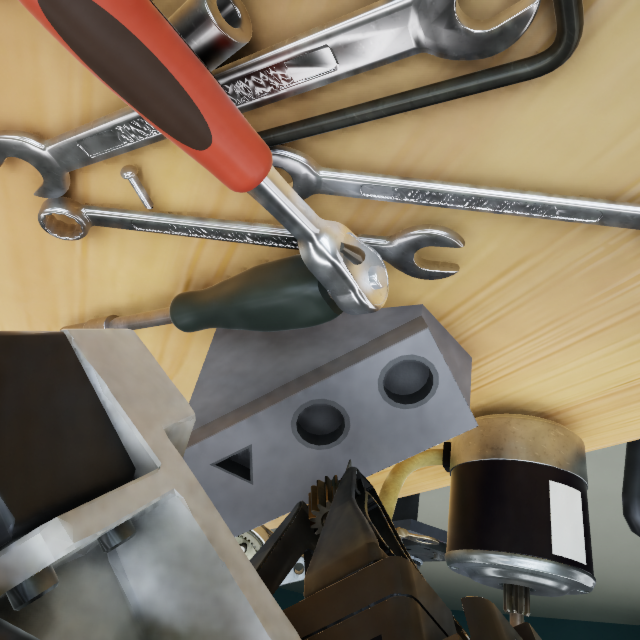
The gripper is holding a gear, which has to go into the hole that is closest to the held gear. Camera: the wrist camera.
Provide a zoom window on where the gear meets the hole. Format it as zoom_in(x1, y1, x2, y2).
zoom_in(230, 360, 400, 530)
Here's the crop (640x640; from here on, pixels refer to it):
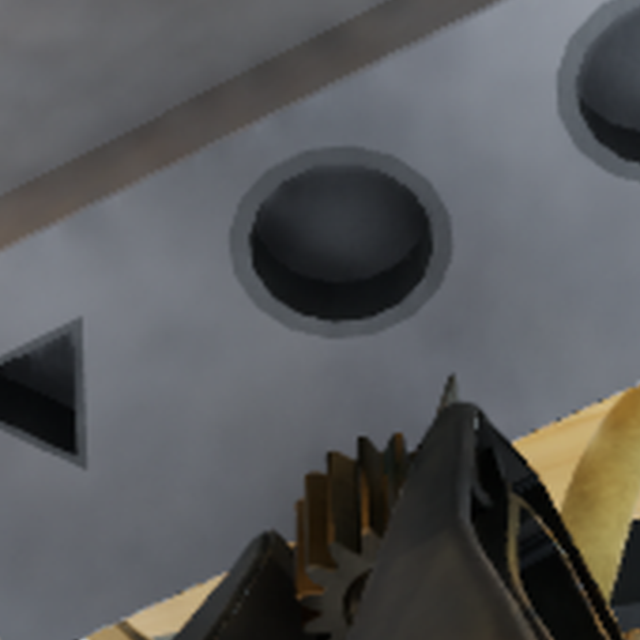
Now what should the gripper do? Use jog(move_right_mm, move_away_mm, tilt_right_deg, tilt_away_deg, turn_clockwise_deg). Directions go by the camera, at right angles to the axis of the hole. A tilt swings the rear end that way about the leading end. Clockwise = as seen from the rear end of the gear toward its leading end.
jog(-3.7, -12.0, 0, -1, 0)
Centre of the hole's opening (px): [341, 244]
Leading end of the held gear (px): [389, 506]
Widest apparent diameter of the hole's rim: 184 px
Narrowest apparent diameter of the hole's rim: 156 px
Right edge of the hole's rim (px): [433, 239]
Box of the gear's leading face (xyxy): [295, 431, 482, 579]
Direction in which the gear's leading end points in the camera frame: [-0.03, -0.38, 0.93]
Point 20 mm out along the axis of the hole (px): [344, 354]
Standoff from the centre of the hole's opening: 29 mm
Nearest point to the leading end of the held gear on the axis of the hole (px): [346, 408]
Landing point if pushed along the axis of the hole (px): [378, 333]
